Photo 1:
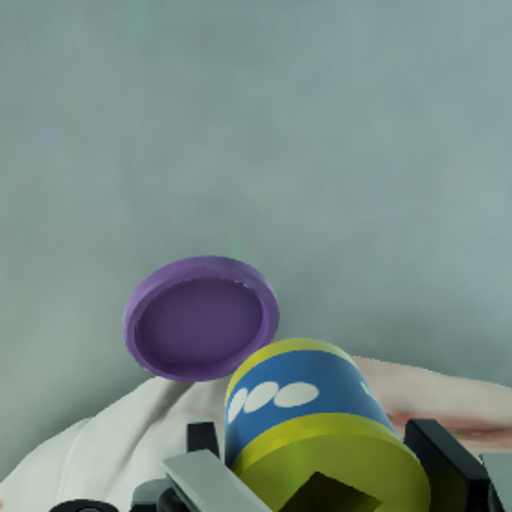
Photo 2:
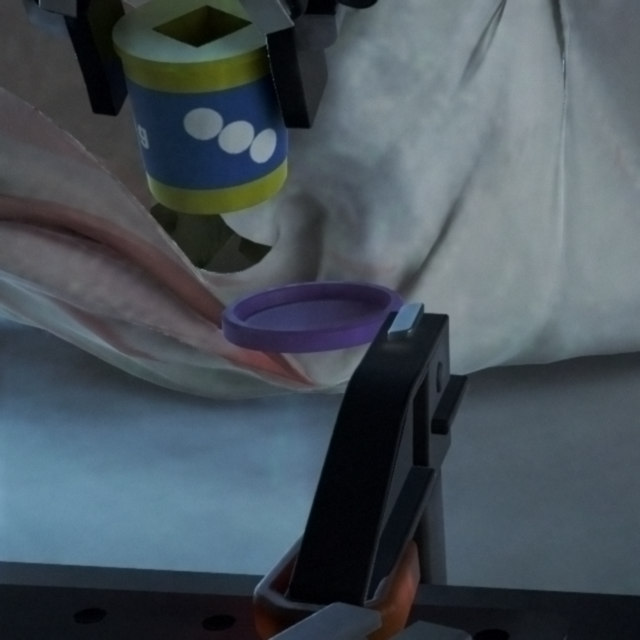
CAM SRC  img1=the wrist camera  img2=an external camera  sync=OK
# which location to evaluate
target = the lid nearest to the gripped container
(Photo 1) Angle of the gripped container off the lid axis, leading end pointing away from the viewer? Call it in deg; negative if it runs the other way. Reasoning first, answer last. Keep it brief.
Leading end at (292, 394)
30 mm back along its center line: (310, 462)
If it were straight, that would be at (314, 480)
The difference has a component of 16.3 px toward the viewer
At about 2.16 px/mm, that's 16.3 / 2.16 = 7.5 mm
Its tail end leans asin(7.5 / 30) = 14° that way, so its leading end points away from the viewer
Answer: 14
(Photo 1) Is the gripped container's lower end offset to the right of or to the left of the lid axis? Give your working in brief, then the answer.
Leading end at (292, 394), lid at (201, 331)
Gap along the axis ≈ 37.6 mm
Pushed straight in, it lands at (269, 306)
Its miss has a component of 71.0 px to the right
Scale that way ≈ 3.12 px/mm
Offset = 71.0 / 3.12 = 22.8 mm
Answer: Right
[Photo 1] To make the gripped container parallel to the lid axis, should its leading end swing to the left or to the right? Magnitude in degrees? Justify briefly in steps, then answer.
Leading end at (292, 394)
30 mm back along its center line: (310, 462)
If it were straight, that would be at (314, 480)
The difference has a component of 2.1 px to the left
At about 4.03 px/mm, that's 2.1 / 4.03 = 0.5 mm
Its tail end leans asin(0.5 / 30) = 1° that way, so its leading end points to the right
Answer: 1 degree left
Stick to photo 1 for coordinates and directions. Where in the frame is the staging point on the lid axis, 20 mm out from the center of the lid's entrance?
(209, 375)
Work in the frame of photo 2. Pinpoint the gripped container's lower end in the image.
(218, 182)
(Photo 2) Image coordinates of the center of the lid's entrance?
(312, 305)
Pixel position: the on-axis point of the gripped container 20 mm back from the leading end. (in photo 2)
(211, 118)
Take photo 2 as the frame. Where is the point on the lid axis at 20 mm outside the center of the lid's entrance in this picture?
(306, 236)
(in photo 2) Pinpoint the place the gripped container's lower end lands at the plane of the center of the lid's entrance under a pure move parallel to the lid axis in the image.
(230, 313)
